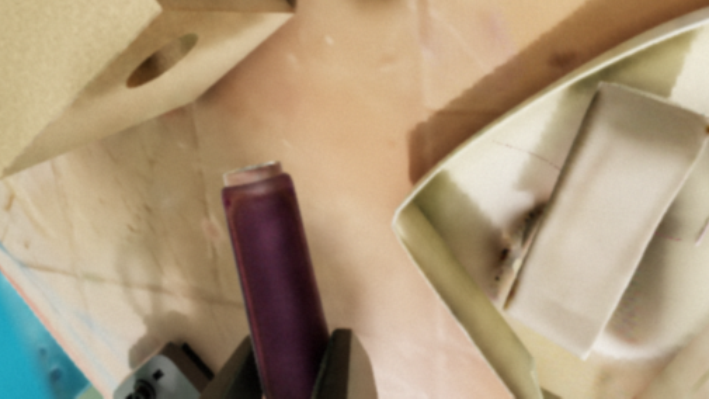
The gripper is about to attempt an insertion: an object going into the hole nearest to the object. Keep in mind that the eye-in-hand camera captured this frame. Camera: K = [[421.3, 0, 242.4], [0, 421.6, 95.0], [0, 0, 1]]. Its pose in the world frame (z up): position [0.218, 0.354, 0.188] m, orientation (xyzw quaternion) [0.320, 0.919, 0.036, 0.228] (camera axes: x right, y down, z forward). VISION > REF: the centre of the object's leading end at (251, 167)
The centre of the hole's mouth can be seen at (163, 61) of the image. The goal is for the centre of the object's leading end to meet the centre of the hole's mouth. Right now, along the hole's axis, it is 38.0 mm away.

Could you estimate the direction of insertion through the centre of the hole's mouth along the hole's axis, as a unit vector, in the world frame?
[0.00, -1.00, 0.00]
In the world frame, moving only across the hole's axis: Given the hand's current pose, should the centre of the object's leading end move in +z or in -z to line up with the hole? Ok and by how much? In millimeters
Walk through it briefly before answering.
Move right ≈ -2.0 mm, along [-0.85, 0.00, -0.53]
Move away from the camera ≈ 0.1 mm, along [0.53, 0.00, -0.85]
z: -2.0 × -0.53 + 0.1 × -0.85 = 1.0 mm
Final answer: +z, 1.0 mm
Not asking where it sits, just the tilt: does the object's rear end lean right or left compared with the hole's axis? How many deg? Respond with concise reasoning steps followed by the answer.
Leading end at (251, 167)
50 mm back along its center line: (295, 358)
If it were straight, that would be at (367, 321)
The difference has a component of 80.2 px left
At about 3.9 px/mm, that's 80.2 / 3.9 = 20.6 mm
Its rear end leans asin(20.6 / 50) = 24° that way, so its leading end points right
Final answer: Left, 24°
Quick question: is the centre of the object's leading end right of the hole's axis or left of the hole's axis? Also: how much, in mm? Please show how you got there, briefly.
Leading end at (251, 167), hole at (163, 61)
Gap along the axis ≈ 38.0 mm
Pushed straight in, it lands at (169, 57)
Its miss has a component of 7.2 px right
Scale that way ≈ 3.62 px/mm
Offset = 7.2 / 3.62 = 2.0 mm
Final answer: Right, 2.0 mm
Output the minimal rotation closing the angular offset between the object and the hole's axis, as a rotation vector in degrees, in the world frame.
[-12, 0, 21]
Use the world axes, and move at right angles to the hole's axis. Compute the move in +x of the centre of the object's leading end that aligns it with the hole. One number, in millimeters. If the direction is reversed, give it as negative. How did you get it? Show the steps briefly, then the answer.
Move right ≈ -2.0 mm, along [-0.85, 0.00, -0.53]
Move away from the camera ≈ 0.1 mm, along [0.53, 0.00, -0.85]
x: -2.0 × -0.85 + 0.1 × 0.53 = 1.8 mm
Final answer: 1.8
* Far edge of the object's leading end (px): (250, 165)
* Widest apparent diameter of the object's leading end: 59 px
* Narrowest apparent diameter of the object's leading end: 4 px
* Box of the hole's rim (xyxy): [125, 33, 198, 88]
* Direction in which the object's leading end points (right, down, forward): [-0.22, -0.97, 0.10]
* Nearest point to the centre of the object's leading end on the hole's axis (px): (246, 171)
